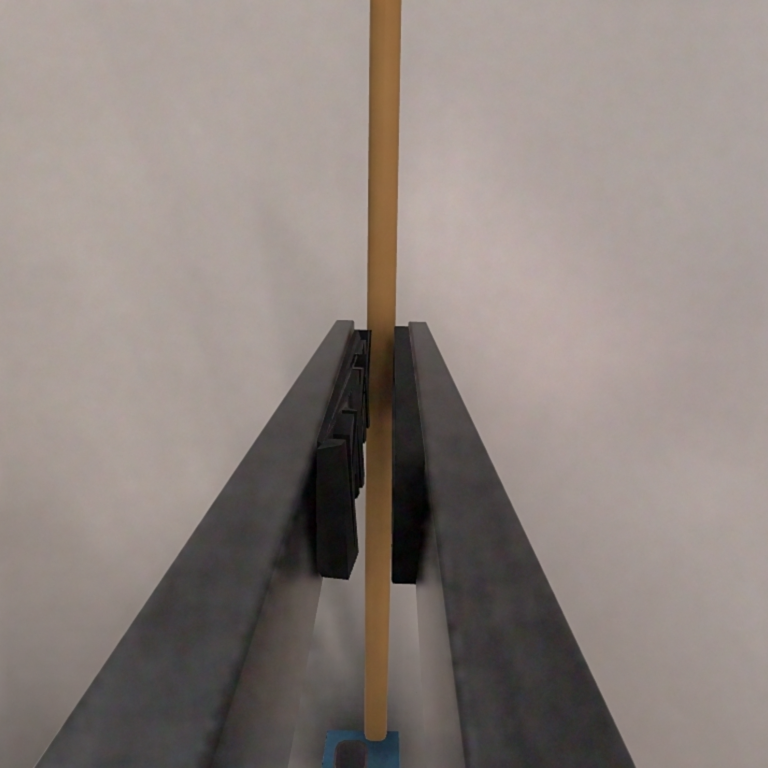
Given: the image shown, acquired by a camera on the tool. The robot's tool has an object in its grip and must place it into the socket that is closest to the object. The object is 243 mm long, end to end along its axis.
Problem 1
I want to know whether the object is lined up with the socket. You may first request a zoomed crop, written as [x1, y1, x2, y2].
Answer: [280, 608, 440, 768]
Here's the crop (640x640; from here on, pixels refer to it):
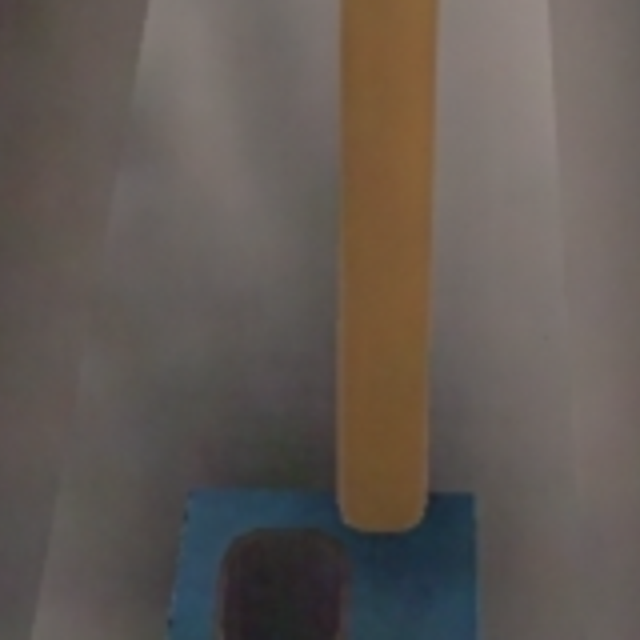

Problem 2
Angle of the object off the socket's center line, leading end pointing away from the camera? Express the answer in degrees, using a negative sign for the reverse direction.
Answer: 9

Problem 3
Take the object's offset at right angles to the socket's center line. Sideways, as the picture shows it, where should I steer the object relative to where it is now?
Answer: Further left

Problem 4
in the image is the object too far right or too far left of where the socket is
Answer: too far right

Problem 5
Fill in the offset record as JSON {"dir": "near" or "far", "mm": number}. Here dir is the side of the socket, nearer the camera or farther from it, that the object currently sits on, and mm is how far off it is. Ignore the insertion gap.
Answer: {"dir": "far", "mm": 4.9}

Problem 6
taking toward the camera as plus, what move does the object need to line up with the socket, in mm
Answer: +4.9 mm

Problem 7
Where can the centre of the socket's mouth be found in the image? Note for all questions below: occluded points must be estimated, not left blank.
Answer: (282, 598)

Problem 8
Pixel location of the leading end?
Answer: (382, 488)

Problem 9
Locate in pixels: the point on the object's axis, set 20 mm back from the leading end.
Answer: (385, 305)

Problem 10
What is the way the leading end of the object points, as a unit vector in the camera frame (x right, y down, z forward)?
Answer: [-0.02, 0.96, 0.29]

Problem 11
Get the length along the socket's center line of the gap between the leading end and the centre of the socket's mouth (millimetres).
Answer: 3.5

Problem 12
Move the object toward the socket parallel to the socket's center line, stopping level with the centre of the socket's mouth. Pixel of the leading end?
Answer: (382, 526)

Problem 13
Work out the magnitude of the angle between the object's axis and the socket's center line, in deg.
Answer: 9
